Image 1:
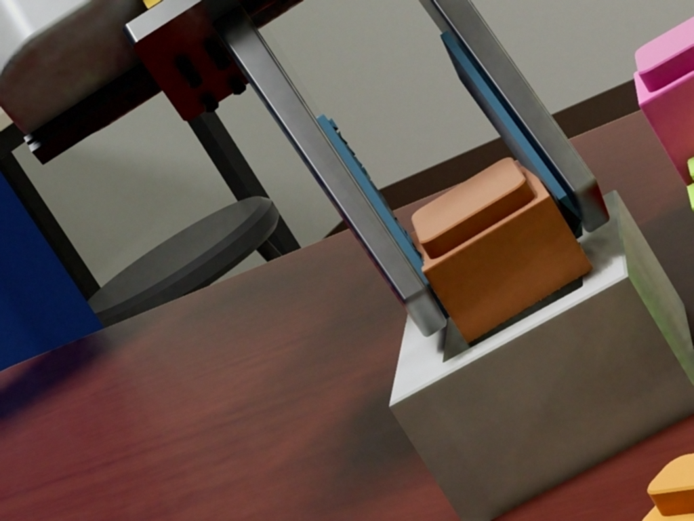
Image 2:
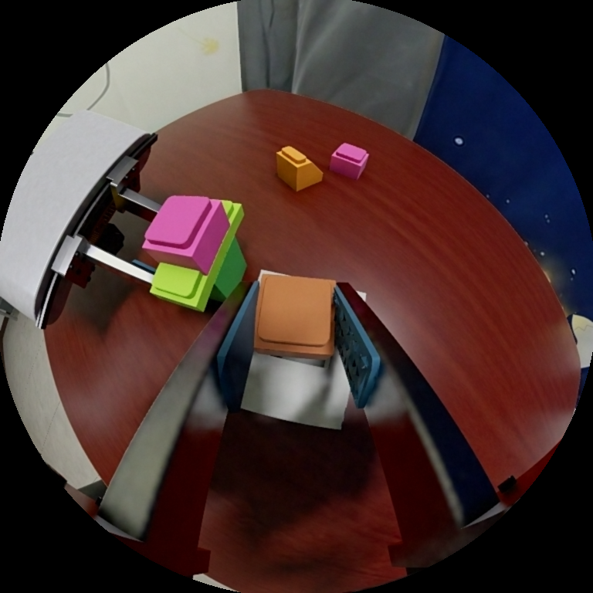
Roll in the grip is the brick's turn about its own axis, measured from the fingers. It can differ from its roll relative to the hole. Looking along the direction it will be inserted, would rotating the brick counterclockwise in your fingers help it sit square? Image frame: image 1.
Yes
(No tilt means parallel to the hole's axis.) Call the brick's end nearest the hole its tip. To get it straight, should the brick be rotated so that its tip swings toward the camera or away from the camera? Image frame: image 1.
Toward the camera
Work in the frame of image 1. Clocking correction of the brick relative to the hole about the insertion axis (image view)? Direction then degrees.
CW 7.9 deg
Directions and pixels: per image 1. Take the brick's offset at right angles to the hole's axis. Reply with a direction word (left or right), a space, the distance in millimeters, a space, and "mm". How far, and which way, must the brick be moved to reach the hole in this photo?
left 3 mm
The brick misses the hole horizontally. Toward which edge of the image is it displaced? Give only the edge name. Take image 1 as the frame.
right
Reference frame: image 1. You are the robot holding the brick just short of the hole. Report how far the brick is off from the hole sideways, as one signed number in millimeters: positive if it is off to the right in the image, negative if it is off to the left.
+3 mm
